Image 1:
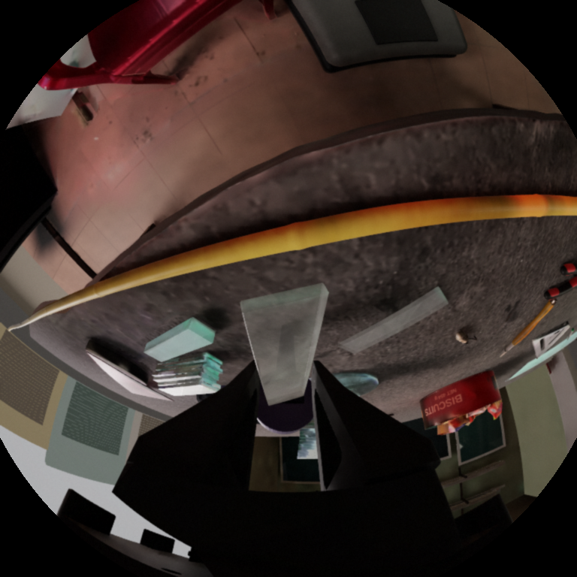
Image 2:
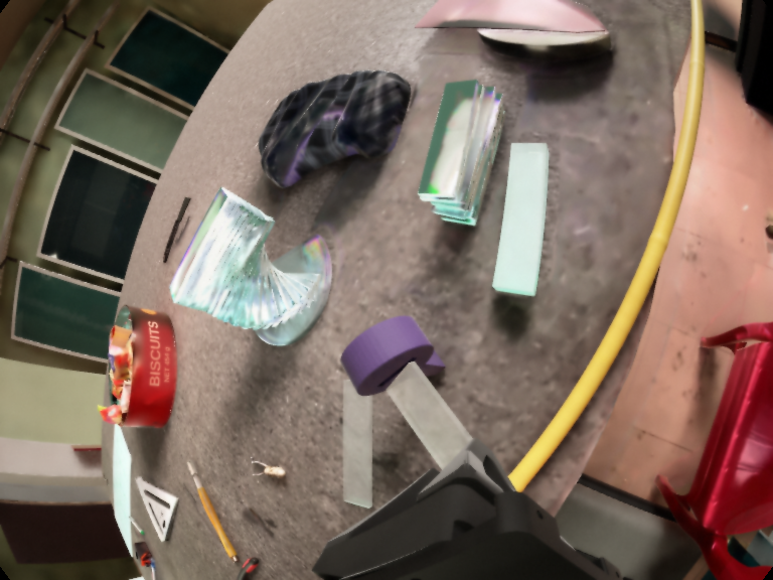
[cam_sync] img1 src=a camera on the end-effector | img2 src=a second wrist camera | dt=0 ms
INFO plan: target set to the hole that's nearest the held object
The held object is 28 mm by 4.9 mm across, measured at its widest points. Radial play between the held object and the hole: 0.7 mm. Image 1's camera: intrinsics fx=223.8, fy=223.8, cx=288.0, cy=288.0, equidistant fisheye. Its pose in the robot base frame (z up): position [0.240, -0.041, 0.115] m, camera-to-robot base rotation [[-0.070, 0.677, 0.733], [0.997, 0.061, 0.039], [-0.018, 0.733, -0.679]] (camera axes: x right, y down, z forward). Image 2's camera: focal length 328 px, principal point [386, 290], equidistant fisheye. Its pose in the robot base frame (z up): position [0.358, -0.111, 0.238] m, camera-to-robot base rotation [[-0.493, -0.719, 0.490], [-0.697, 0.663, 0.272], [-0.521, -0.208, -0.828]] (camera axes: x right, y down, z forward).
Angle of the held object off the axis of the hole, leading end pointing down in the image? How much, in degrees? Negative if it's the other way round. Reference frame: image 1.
0
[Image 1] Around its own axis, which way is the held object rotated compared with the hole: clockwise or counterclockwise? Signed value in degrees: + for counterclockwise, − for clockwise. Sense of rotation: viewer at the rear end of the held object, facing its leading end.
+18
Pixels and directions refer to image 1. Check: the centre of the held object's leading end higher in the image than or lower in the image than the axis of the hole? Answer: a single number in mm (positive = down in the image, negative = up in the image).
0
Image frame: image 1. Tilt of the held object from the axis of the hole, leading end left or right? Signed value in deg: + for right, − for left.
+3
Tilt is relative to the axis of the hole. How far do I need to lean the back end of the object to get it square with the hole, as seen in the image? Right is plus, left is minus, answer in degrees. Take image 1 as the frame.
3°
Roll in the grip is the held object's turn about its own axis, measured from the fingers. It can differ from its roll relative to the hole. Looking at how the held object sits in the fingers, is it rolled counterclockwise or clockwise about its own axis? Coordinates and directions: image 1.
Counterclockwise
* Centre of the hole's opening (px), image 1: [285, 399]
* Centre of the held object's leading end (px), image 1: [285, 398]
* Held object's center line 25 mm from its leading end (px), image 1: [285, 388]
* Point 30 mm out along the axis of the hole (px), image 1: [288, 388]
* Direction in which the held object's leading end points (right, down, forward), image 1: [-0.01, 0.68, 0.73]
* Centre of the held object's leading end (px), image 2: [399, 376]
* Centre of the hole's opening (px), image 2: [396, 372]
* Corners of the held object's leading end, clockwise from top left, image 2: [408, 362], [414, 360], [390, 388], [385, 390]
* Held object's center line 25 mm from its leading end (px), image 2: [423, 410]
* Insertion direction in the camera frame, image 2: [-0.49, -0.72, 0.49]
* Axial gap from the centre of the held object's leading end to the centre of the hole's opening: 3 mm
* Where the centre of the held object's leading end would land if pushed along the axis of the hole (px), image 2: [397, 372]
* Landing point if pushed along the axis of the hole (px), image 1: [285, 399]
